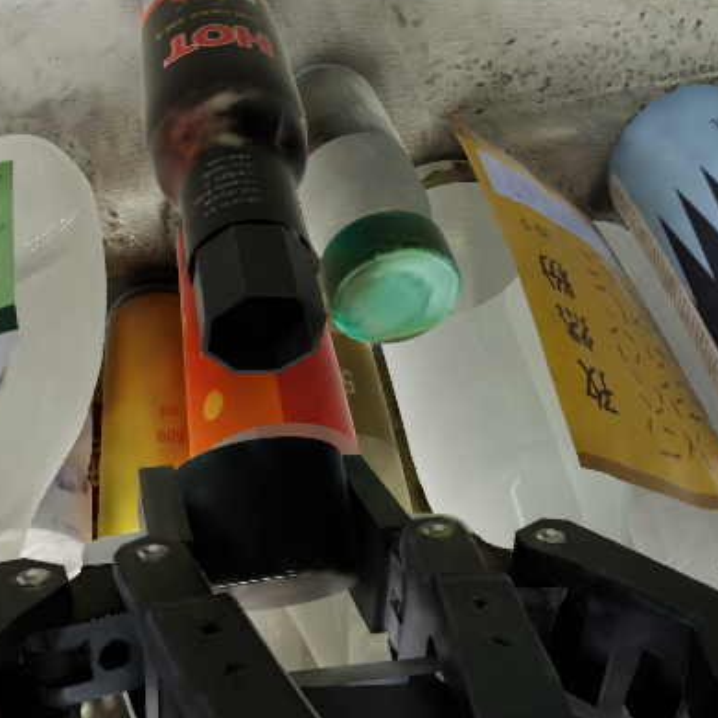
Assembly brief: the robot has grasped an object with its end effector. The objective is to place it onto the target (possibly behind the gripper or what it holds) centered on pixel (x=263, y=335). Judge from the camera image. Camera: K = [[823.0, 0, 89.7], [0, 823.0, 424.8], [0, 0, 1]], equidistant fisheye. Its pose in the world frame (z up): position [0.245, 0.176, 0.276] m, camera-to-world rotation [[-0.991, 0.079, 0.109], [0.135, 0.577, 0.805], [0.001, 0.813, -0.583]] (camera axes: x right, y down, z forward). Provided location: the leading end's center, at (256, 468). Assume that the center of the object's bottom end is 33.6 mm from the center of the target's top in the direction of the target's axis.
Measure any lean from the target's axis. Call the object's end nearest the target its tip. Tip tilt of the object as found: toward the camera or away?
As found, the tip is tilted 13° toward the camera.

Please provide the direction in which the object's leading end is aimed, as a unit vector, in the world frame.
[0.03, -0.22, -0.97]

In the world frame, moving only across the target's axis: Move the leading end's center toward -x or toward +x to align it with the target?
-x

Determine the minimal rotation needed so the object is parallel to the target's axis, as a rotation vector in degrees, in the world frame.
[13, 2, 0]

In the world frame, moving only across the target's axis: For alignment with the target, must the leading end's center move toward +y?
No

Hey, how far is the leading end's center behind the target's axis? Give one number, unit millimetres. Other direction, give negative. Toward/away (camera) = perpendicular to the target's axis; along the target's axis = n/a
0
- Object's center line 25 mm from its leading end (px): (273, 593)
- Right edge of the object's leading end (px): (342, 455)
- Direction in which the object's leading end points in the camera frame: [-0.06, -0.92, 0.39]
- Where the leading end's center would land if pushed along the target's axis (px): (238, 340)
